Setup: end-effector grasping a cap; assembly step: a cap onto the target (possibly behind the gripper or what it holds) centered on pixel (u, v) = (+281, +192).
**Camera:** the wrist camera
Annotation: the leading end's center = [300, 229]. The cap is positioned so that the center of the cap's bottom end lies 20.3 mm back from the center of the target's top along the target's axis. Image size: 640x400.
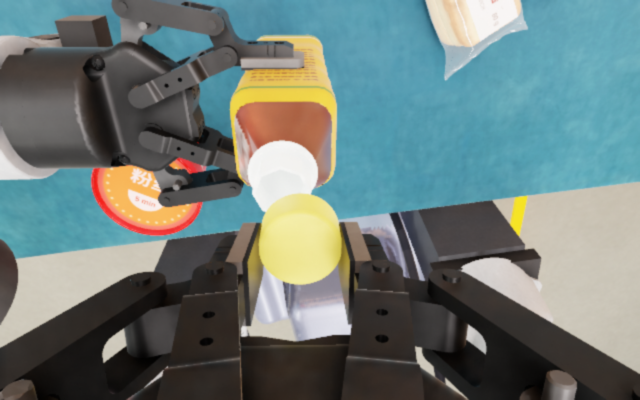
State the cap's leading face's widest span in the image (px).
78 px
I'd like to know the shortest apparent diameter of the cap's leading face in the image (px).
70 px
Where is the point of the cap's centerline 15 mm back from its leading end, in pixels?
[300, 247]
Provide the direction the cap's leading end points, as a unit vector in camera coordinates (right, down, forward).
[-0.05, -0.37, 0.93]
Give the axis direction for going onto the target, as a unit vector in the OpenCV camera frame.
[-0.04, -0.53, 0.85]
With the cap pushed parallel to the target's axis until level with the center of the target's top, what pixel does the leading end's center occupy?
[300, 202]
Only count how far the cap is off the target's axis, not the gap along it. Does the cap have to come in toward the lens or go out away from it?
in
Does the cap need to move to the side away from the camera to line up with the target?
No
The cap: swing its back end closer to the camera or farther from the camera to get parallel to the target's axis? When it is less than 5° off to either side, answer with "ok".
farther
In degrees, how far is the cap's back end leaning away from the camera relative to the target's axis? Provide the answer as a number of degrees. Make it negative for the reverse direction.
-10
